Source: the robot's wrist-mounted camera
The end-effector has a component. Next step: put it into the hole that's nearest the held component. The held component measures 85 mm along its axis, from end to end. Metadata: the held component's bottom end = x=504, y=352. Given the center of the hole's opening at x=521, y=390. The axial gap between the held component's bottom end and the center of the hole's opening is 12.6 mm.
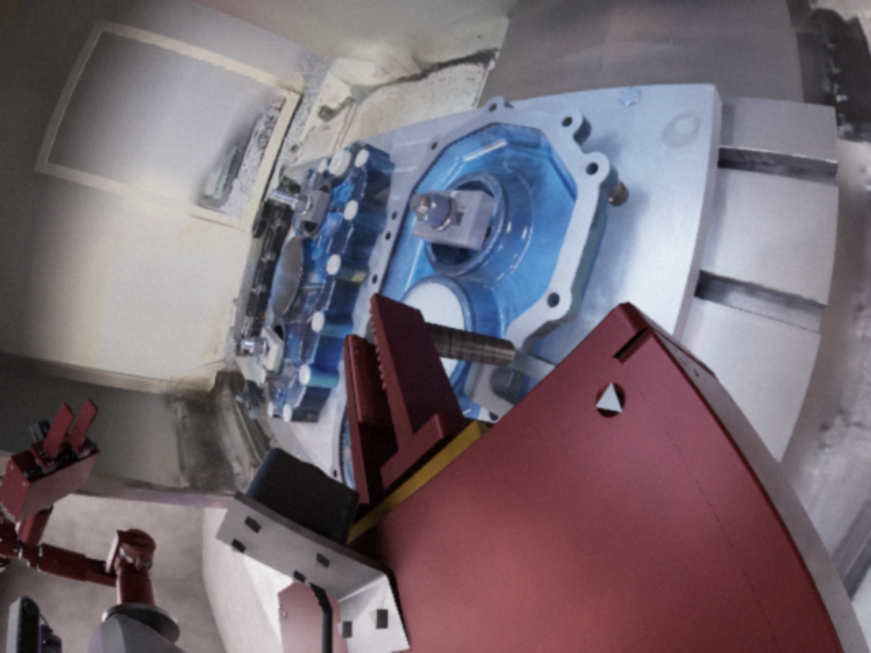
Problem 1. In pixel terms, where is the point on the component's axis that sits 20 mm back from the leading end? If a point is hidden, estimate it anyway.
x=480, y=348

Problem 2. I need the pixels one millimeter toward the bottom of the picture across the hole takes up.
1.8

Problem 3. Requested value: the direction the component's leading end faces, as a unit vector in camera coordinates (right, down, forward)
[0.74, 0.16, 0.66]

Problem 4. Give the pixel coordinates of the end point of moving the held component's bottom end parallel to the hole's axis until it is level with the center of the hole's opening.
x=517, y=355

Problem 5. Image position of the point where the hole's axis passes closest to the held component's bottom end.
x=507, y=389

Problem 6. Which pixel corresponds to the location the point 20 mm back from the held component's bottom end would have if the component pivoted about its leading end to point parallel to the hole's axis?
x=480, y=348

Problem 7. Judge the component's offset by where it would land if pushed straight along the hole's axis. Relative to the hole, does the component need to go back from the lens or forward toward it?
Forward toward the lens, 6.2 mm.

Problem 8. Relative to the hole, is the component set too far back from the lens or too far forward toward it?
Too far back from the lens, 6.2 mm.
